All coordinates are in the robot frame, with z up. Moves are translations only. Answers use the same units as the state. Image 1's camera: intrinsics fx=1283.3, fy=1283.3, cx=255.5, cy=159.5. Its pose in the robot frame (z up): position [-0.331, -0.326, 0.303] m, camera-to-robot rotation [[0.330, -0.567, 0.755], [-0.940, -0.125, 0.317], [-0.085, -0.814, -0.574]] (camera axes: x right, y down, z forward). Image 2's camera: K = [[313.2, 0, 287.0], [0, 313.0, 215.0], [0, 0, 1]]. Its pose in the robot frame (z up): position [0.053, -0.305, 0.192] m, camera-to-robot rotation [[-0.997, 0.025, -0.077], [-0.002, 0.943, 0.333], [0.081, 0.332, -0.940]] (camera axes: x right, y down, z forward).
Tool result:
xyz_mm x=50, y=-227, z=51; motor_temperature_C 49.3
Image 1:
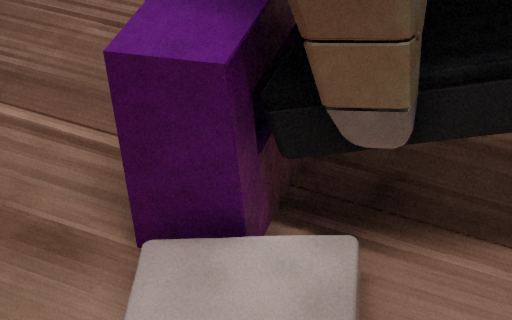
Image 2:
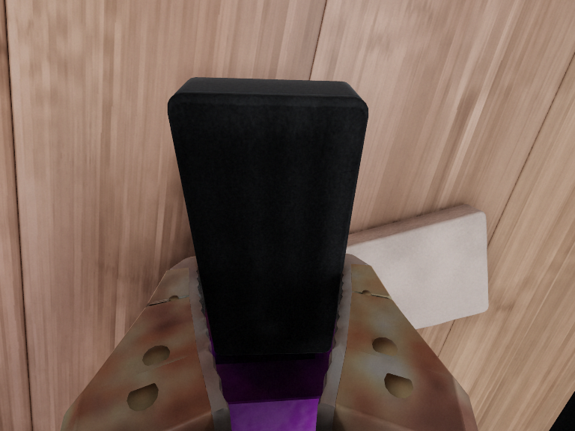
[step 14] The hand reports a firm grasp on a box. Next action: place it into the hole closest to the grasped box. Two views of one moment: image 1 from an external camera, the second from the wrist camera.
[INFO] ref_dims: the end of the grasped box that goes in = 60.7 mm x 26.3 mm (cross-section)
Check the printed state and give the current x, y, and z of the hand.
x=50, y=-227, z=51
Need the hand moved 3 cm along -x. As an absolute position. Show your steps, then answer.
Now at x=50, y=-227, z=51
Move by x=-30, y=0, z=0
x: 50 - 30 = 20
y: -227 + 0 = -227
z: 51 + 0 = 51
=> x=20, y=-227, z=51
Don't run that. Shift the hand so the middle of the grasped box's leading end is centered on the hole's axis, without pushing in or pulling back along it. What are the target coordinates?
x=55, y=-227, z=51
